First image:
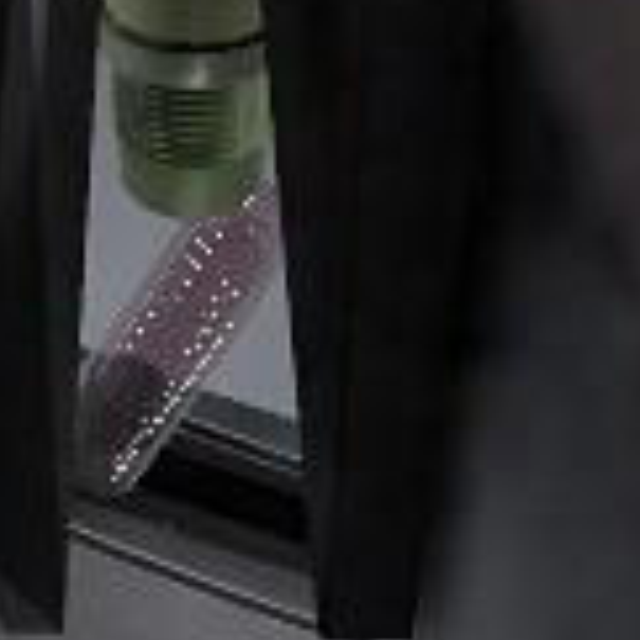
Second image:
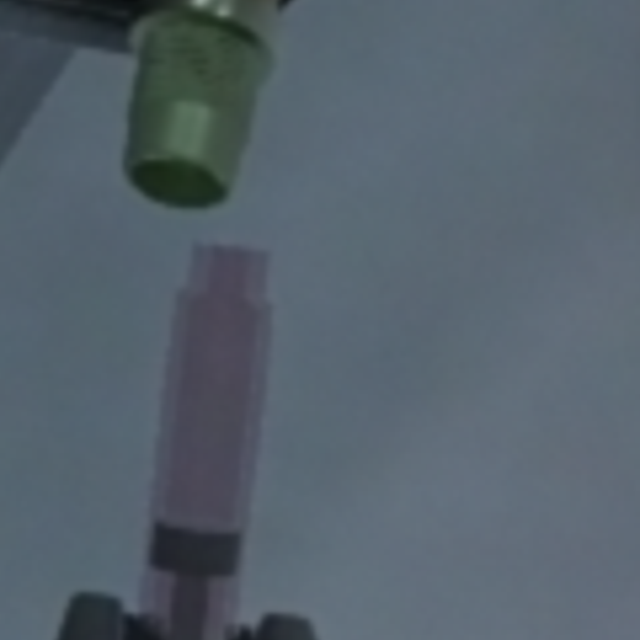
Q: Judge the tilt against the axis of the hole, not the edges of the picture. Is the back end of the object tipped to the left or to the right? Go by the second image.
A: right

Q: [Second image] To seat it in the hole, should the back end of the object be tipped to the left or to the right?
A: left

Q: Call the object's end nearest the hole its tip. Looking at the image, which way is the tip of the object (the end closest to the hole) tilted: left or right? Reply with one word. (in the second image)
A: left

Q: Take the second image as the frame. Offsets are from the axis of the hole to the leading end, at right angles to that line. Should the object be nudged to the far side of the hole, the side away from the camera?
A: Yes

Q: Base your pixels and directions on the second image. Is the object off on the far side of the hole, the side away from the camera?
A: No

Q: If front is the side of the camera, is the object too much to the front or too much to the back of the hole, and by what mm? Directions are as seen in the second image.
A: Too much to the front, 4.2 mm.

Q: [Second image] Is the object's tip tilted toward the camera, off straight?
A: Yes.

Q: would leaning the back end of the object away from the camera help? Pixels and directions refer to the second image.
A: no

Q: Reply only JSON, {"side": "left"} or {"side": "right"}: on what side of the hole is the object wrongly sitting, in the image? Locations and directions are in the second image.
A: {"side": "right"}

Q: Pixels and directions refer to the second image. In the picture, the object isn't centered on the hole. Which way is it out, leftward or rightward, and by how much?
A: Rightward, 4.7 mm
